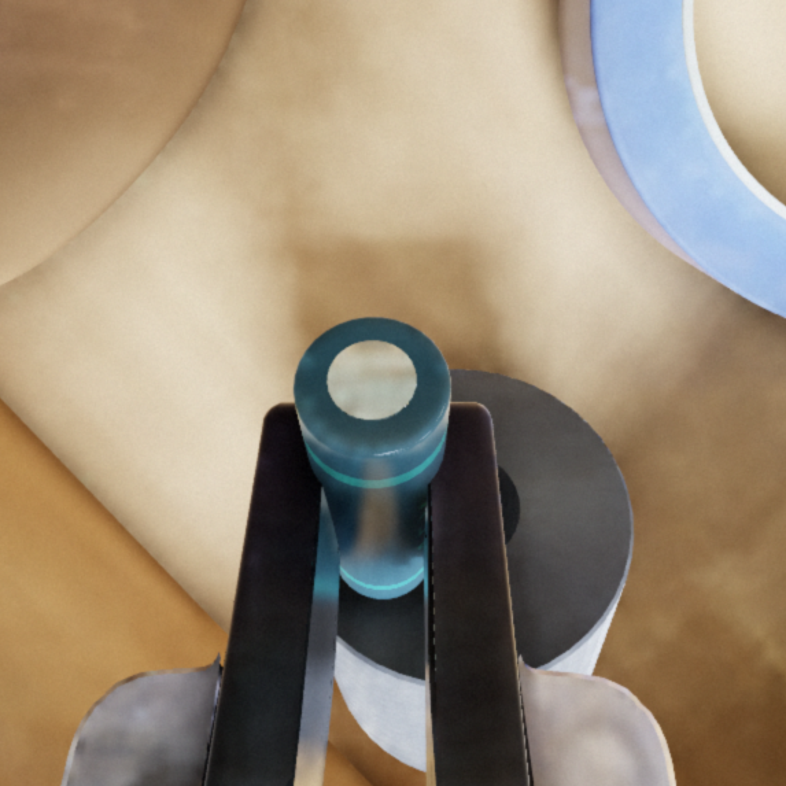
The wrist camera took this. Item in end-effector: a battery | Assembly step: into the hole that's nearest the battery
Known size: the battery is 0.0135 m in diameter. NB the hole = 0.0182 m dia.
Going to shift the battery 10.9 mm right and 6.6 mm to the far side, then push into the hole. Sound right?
Not yet. Swing the battery's rear end 2.9 degrees left and 8.4 degrees to the far side, pivoting on its leading end. Then make that move, and slide it straight in.
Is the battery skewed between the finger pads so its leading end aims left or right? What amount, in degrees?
0.1 degrees right
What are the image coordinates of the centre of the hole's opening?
(456, 505)
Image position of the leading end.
(383, 551)
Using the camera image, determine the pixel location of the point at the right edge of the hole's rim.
(519, 498)
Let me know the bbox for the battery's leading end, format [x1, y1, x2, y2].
[335, 504, 432, 601]
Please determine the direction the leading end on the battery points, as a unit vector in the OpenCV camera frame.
[0.01, 0.54, 0.84]
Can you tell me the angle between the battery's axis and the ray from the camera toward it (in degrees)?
16.2
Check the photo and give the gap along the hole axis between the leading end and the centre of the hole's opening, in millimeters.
1.5
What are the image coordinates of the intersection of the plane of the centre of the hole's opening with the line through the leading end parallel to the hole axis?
(384, 555)
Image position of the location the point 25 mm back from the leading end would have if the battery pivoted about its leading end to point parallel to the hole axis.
(366, 457)
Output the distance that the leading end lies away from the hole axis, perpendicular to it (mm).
12.7
